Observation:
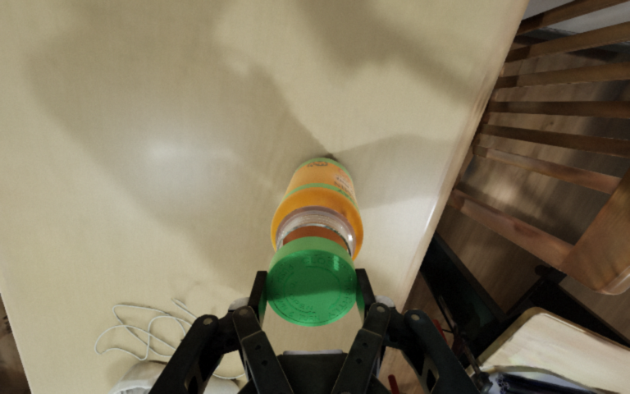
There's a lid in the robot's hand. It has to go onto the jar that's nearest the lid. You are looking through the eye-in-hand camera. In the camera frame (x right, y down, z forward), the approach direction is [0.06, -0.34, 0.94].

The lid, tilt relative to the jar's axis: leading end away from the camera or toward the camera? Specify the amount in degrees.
1 degree away
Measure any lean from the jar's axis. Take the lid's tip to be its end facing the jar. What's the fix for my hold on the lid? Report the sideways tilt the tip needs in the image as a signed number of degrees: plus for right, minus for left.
4°
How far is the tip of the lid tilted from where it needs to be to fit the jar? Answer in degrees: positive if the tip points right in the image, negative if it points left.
-4°
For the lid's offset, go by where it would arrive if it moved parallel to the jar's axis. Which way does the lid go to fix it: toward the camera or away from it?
Toward the camera, 11.9 mm.
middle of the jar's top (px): x=313, y=257
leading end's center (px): x=311, y=275
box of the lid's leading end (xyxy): [268, 236, 354, 309]
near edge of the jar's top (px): x=317, y=223
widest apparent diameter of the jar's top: 75 px
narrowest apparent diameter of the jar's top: 64 px
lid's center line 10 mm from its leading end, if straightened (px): x=311, y=283
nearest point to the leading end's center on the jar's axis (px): x=312, y=262
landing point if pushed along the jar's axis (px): x=312, y=269
